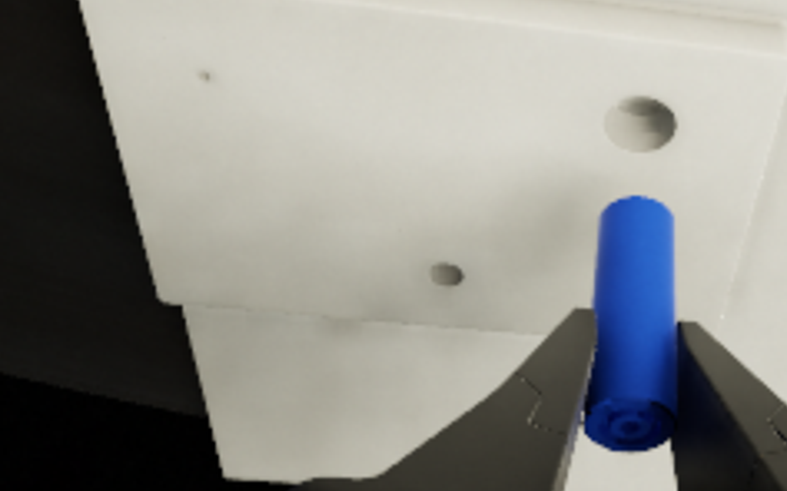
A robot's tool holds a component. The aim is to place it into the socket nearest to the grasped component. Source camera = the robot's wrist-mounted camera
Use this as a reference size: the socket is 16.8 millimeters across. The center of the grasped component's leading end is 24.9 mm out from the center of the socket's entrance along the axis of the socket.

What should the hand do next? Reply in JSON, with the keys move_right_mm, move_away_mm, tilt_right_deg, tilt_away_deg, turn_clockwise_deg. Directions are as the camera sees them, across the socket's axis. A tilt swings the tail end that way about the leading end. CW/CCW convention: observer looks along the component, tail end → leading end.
{"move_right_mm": -0.2, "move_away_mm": -5.7, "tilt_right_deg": 0, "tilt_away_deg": 1, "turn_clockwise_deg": 0}

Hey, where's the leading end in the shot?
(636, 222)

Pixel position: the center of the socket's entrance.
(639, 125)

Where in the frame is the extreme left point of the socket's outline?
(602, 124)

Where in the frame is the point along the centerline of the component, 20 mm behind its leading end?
(634, 295)

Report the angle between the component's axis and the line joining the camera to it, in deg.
45.4

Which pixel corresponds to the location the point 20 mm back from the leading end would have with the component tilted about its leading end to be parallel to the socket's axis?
(633, 296)
